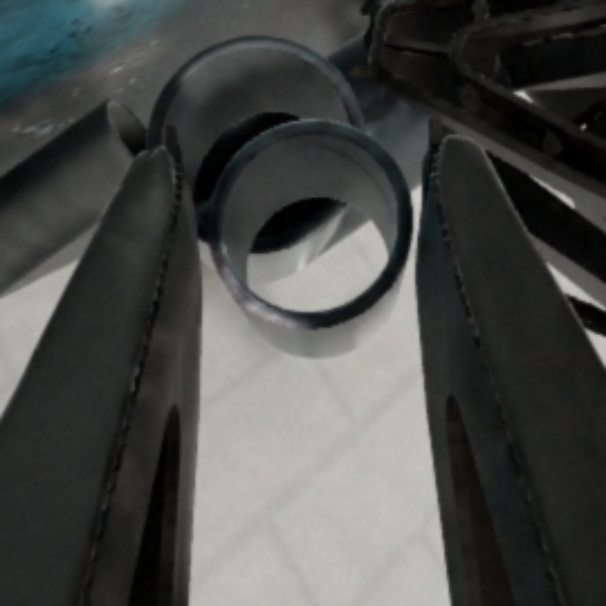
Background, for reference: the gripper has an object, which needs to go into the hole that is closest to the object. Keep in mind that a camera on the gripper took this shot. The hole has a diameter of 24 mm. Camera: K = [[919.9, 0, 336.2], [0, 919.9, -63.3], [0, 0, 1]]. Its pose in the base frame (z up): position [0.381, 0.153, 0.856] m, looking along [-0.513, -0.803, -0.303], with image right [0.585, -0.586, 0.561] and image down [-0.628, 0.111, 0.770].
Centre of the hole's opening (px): (256, 138)
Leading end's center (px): (318, 269)
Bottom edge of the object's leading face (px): (317, 360)
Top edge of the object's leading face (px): (319, 185)
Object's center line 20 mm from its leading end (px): (311, 227)
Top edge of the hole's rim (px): (260, 46)
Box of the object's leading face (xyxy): [235, 186, 401, 359]
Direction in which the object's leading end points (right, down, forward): [0.01, 0.51, 0.86]
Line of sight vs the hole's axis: 13 degrees
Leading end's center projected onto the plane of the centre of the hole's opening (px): (315, 273)
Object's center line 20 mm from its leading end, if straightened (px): (328, 249)
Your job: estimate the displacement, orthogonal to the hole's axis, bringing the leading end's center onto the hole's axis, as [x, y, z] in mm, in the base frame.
[1.6, -2.2, -17.6]
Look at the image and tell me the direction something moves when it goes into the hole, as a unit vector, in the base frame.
[-0.77, -0.64, 0.01]
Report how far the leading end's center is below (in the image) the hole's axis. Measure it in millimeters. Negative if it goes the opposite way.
16.1
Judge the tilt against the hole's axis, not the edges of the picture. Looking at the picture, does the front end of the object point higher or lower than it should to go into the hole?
lower
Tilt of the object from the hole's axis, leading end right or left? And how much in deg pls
Right, 5 degrees
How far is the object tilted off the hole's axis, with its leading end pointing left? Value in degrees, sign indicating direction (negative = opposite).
-5
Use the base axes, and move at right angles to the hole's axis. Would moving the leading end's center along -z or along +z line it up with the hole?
-z
